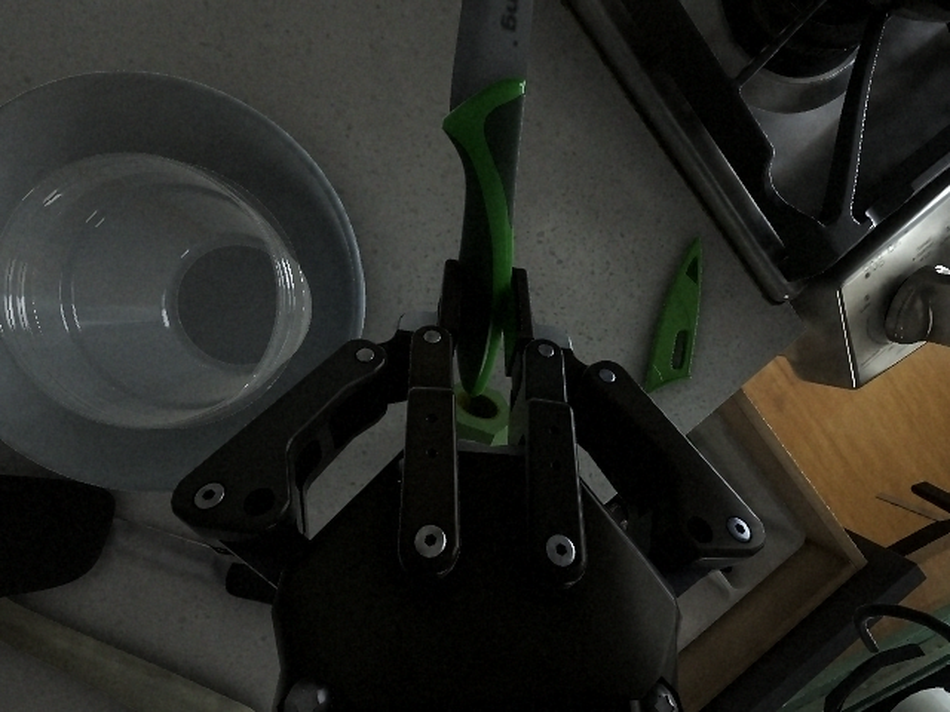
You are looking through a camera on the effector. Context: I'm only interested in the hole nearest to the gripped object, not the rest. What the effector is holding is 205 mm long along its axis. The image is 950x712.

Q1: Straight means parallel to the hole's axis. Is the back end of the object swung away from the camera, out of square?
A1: No
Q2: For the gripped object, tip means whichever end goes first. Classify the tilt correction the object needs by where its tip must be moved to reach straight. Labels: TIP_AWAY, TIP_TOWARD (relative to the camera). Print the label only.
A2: TIP_TOWARD
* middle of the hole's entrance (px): (478, 405)
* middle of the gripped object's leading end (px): (473, 394)
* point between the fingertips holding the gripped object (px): (482, 283)
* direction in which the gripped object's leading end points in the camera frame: [-0.06, 0.80, 0.59]
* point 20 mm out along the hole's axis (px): (493, 371)
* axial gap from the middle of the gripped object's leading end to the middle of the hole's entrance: 5 mm
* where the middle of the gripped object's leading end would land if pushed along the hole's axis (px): (469, 403)
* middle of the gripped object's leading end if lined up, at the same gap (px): (482, 396)
